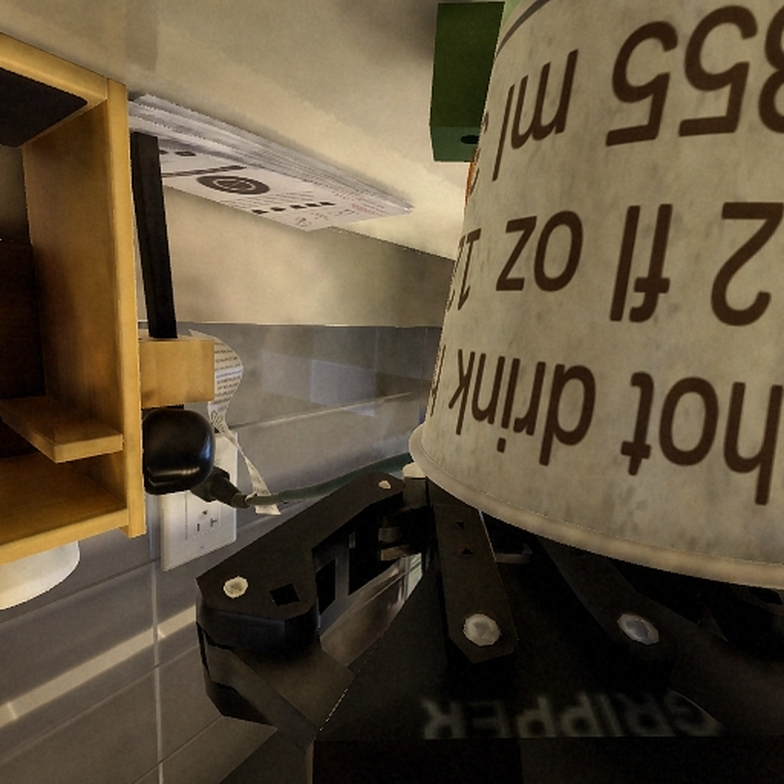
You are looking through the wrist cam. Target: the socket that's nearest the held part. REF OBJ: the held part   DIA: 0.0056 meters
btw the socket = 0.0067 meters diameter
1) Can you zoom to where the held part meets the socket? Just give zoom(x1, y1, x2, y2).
zoom(400, 50, 560, 210)
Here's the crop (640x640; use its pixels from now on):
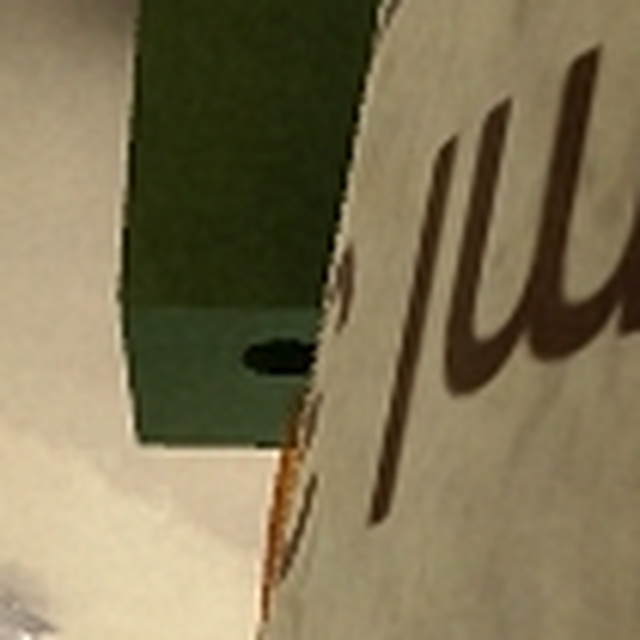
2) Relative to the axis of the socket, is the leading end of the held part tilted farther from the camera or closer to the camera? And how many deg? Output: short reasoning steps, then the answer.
If it were straight, the held part would be seen about 70° from end-on
It's seen about 77° from end-on
Its rear end leans 77 - 70 = 7° farther from the camera, so its leading end points closer to the camera
So: closer, 7°
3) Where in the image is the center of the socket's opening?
(284, 358)
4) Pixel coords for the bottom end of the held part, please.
(315, 391)
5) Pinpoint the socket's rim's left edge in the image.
(239, 358)
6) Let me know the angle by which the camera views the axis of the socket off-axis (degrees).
70°
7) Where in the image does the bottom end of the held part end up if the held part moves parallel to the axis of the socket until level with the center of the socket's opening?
(317, 368)
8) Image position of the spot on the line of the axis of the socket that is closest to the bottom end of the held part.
(282, 381)
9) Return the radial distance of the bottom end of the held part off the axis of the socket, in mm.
3.1 mm
